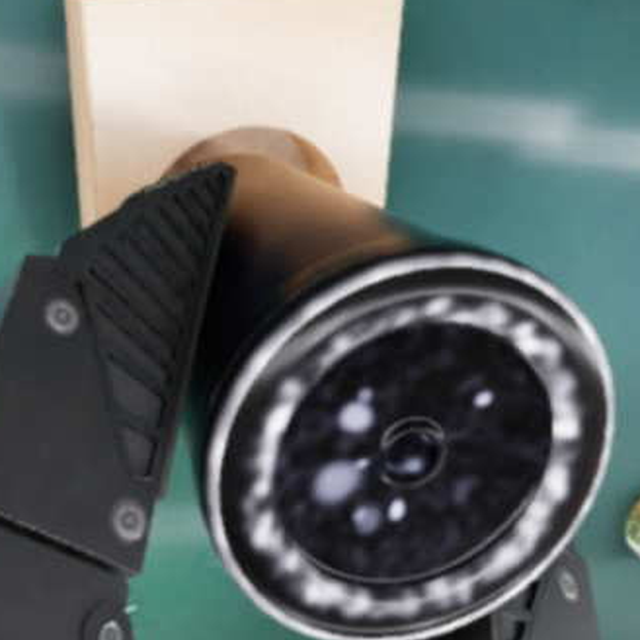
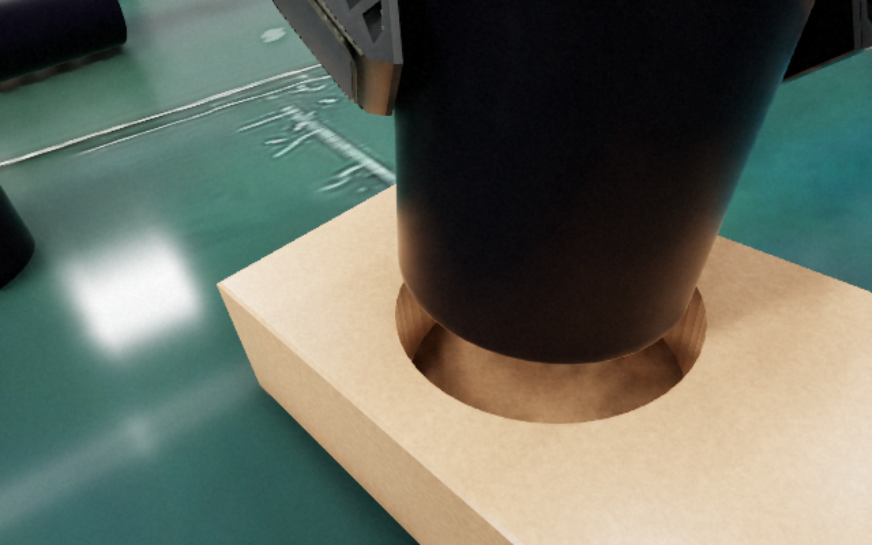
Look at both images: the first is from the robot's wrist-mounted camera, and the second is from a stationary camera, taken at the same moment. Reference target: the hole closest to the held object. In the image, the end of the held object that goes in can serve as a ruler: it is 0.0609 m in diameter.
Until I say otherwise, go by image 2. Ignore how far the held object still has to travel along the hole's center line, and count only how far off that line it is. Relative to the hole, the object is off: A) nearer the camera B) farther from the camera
B

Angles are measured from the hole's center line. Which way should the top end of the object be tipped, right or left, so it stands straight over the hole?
It should be tipped left.

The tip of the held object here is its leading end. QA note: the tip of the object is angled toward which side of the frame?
Left

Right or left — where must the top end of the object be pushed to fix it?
It must be pushed to the left.

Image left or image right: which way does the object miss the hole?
Image left

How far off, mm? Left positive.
0.9 mm
